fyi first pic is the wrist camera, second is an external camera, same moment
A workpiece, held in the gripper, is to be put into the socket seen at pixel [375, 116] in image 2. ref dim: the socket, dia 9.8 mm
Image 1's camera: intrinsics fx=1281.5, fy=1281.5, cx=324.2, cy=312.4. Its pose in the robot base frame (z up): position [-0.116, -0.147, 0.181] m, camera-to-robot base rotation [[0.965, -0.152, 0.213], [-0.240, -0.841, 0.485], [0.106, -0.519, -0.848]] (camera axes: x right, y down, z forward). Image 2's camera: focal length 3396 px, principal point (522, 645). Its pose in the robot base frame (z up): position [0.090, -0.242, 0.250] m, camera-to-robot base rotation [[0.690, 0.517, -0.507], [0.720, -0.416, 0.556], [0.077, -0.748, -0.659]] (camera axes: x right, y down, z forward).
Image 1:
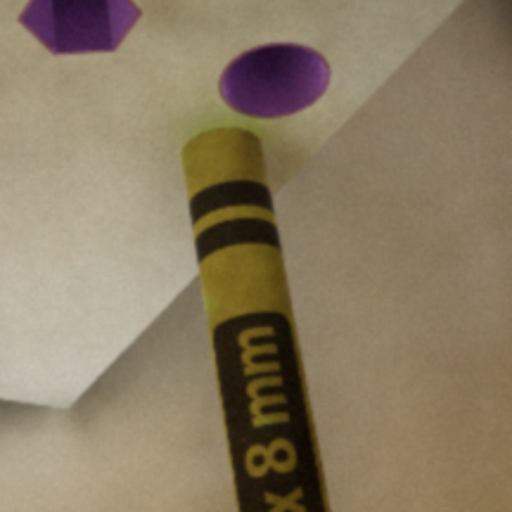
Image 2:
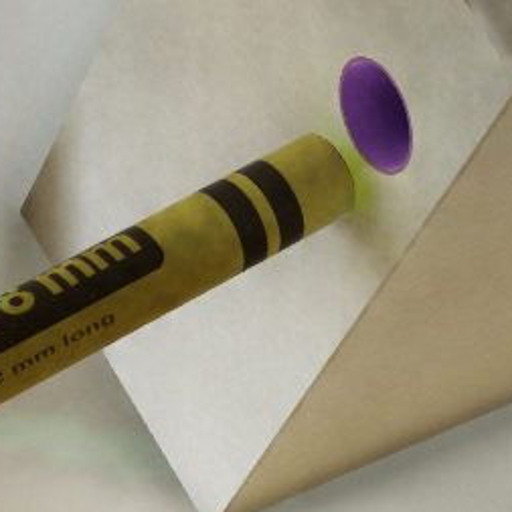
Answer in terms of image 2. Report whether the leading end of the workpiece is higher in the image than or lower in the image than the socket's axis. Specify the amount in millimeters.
Lower, 3.3 mm

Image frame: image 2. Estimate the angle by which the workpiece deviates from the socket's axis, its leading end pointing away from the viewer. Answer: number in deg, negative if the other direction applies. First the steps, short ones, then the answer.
If it were straight, the workpiece would be seen about 59° from end-on
It's seen about 62° from end-on
Its back end leans 62 - 59 = 3° away from the viewer, so its leading end points toward the viewer
=> -3

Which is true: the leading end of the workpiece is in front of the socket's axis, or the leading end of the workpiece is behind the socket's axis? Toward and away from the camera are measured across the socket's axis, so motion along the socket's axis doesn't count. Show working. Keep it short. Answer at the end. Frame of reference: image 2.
Image 2: leading end at (329, 172), socket at (375, 116)
Image 1: leading end at (221, 147), socket at (275, 81)
Let g be the gap along the axis, d the offset away from image 2's camera, and s the offset downward in image 2
s ≈ 3.3 mm
In image 2 it looks 5.5 mm out along the axis: 0.85 g + 0.53 d = 5.5
In image 1 it looks -6.4 mm across the axis (right is positive): -0.88 d + 0.48 s = -6.4
Solving: g = 0.8 mm, d = 9.1 mm
=> Behind

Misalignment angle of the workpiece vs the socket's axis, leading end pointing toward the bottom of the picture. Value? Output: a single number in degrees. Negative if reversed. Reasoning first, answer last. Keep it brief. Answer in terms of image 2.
Leading end at (329, 172)
30 mm back along its center line: (53, 320)
If it were straight, that would be at (43, 279)
The difference has a component of 43.0 px toward the bottom of the picture
At about 11.91 px/mm, that's 43.0 / 11.91 = 3.6 mm
Its back end leans asin(3.6 / 30) = 7° that way, so its leading end points toward the top of the picture
=> -7
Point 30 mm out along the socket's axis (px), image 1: (325, 359)
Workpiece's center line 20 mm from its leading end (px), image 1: (252, 332)
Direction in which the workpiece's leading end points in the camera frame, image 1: [-0.18, -0.91, 0.38]
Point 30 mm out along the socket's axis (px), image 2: (83, 222)
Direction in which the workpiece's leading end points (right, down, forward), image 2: [0.76, -0.48, 0.44]
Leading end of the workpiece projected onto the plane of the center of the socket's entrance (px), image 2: (337, 169)
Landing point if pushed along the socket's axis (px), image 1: (219, 140)

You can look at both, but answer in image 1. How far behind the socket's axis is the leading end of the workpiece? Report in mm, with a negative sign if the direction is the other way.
7.4
